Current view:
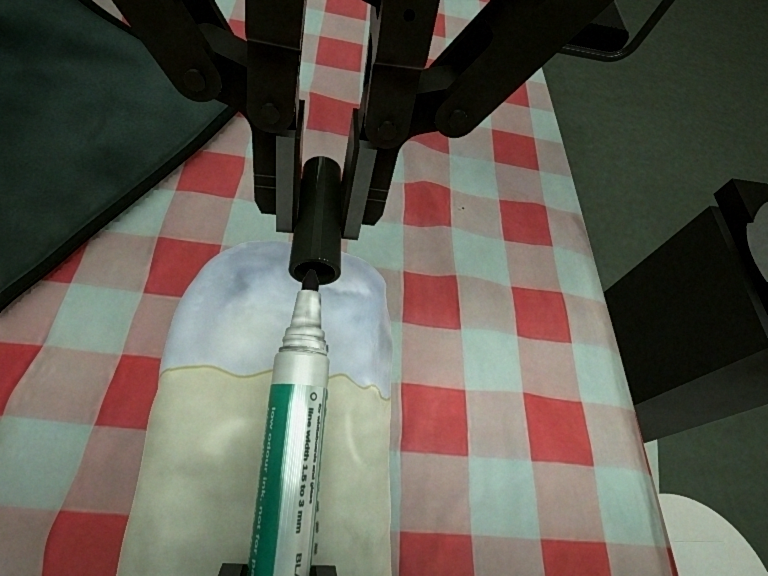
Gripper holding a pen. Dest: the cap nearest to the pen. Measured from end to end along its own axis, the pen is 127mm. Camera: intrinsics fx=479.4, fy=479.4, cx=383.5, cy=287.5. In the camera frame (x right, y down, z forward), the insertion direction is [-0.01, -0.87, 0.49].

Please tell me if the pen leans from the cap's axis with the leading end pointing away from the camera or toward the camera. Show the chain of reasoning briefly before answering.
If it were straight, the pen would be seen about 59° from end-on
It's seen about 70° from end-on
Its back end leans 70 - 59 = 11° away from the camera, so its leading end points toward the camera
=> toward

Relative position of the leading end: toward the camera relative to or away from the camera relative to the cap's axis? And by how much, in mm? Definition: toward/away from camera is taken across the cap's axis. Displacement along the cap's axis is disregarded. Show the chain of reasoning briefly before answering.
Leading end at (312, 269), cap at (314, 272)
Gap along the axis ≈ 1.1 mm
Pushed straight in, it lands at (312, 266)
Its miss has a component of 5.9 px toward the camera
Scale that way ≈ 1.68 px/mm
Offset = 5.9 / 1.68 = 3.5 mm
=> toward, 3.5 mm

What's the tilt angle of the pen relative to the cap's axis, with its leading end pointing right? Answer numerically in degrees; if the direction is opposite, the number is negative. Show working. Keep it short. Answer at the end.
Leading end at (312, 269)
50 mm back along its center line: (293, 441)
If it were straight, that would be at (299, 437)
The difference has a component of 6.1 px left
At about 3.85 px/mm, that's 6.1 / 3.85 = 1.6 mm
Its back end leans asin(1.6 / 50) = 2° that way, so its leading end points right
=> 2

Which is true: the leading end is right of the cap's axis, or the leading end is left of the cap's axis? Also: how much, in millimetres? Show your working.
Leading end at (312, 269), cap at (314, 272)
Gap along the axis ≈ 1.1 mm
Pushed straight in, it lands at (312, 266)
Its miss has a component of 2.9 px left
Scale that way ≈ 3.26 px/mm
Offset = 2.9 / 3.26 = 0.9 mm
=> left, 0.9 mm
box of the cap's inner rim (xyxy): [294, 261, 335, 283]
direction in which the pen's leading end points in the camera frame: [0.05, -0.95, 0.32]
